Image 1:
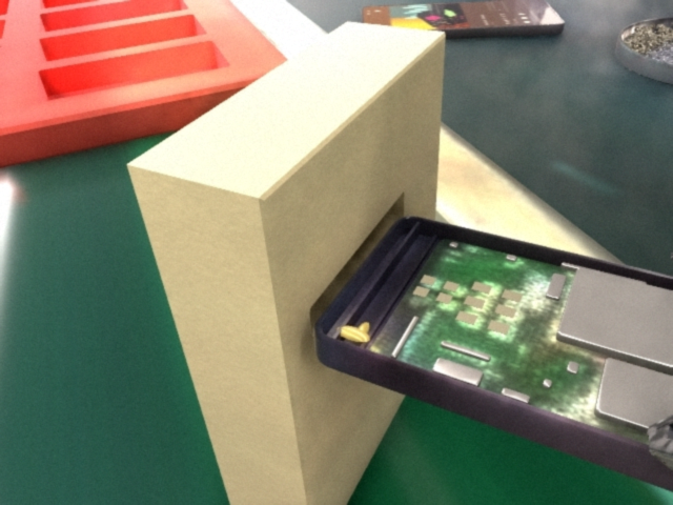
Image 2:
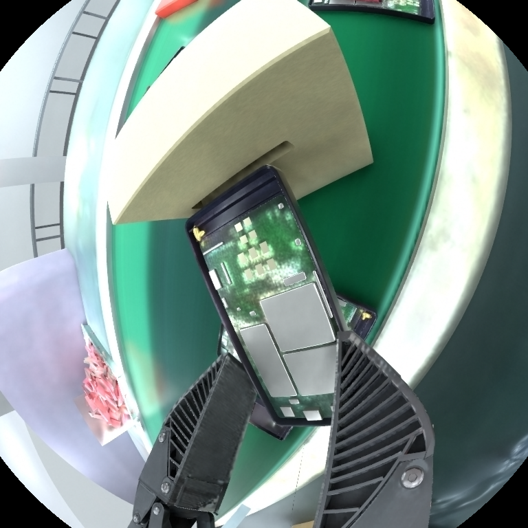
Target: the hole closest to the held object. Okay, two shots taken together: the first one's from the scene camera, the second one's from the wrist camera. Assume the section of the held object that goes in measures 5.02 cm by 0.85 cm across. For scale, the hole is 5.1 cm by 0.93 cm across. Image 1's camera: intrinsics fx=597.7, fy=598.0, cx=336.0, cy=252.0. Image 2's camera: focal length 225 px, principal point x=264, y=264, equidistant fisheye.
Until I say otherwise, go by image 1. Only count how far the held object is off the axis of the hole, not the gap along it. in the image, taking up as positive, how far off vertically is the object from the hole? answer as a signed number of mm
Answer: -5.0 mm
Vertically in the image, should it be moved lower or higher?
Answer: Higher
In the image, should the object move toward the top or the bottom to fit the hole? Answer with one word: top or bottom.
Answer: top
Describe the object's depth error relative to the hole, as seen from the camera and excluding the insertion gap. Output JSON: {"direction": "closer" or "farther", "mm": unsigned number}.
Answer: {"direction": "closer", "mm": 6.3}
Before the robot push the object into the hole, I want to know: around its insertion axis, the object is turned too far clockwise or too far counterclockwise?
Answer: Too far clockwise
